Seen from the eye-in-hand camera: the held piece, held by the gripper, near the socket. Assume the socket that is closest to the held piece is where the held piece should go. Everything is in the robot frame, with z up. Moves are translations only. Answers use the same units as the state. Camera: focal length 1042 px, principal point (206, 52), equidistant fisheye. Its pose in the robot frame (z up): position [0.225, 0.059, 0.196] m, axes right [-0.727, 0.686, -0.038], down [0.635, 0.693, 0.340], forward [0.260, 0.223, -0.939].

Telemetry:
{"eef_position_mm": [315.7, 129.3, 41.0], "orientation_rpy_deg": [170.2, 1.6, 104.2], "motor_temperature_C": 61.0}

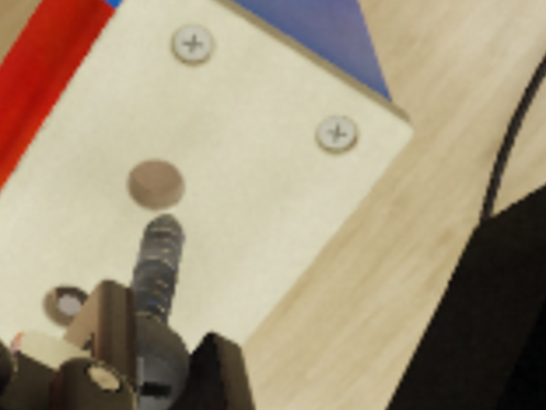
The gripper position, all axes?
[315.7, 129.3, 41.0]
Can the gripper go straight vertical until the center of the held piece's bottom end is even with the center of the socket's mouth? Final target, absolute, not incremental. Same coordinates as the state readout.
[315.7, 129.3, 31.2]
